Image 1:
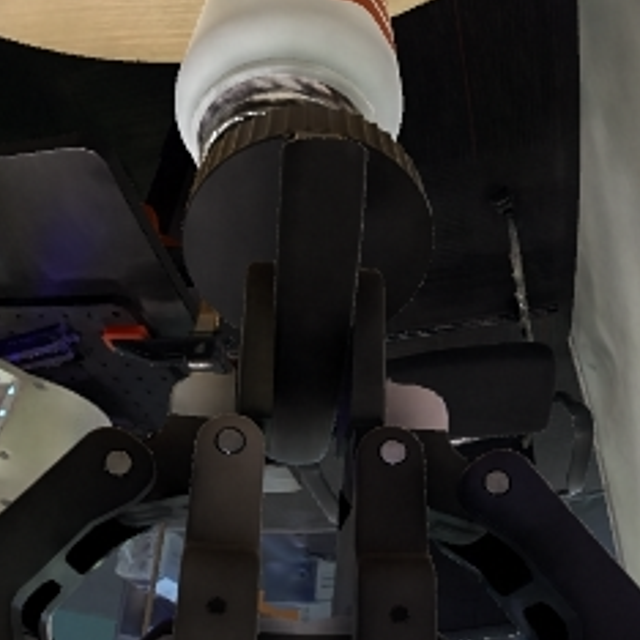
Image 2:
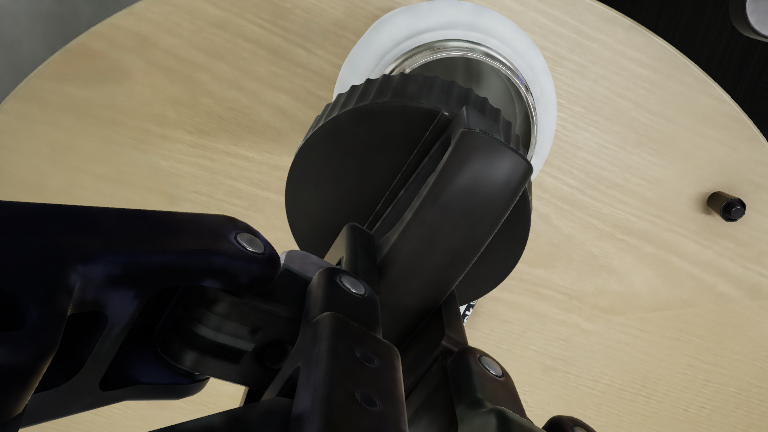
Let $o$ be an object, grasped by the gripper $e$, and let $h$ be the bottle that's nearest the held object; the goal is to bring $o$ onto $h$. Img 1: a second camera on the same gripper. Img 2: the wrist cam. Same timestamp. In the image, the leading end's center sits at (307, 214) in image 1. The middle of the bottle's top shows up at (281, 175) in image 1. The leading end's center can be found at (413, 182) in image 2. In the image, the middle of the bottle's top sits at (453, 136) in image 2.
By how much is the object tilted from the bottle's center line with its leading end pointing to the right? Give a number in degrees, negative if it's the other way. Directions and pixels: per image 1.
-1
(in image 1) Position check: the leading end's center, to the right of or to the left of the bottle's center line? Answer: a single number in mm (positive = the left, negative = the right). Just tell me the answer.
-9.2
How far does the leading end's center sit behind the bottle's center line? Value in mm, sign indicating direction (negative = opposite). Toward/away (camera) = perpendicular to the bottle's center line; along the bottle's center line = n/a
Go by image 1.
-14.5
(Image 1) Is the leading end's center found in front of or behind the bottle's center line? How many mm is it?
in front, 14.5 mm
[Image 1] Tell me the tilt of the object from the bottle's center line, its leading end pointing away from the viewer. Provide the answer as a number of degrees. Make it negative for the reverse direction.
+17
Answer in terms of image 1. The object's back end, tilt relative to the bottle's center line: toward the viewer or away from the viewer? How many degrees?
toward, 17°
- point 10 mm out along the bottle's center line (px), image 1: (279, 195)
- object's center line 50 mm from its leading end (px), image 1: (308, 317)
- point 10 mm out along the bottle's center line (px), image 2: (457, 142)
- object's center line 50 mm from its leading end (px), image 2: (386, 285)
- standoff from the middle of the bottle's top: 32.3 mm
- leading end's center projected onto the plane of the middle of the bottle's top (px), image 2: (408, 158)
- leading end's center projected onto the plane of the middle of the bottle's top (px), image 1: (311, 145)
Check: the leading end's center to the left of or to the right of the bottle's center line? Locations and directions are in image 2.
left
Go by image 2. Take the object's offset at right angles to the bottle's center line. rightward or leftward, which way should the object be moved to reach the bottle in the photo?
rightward
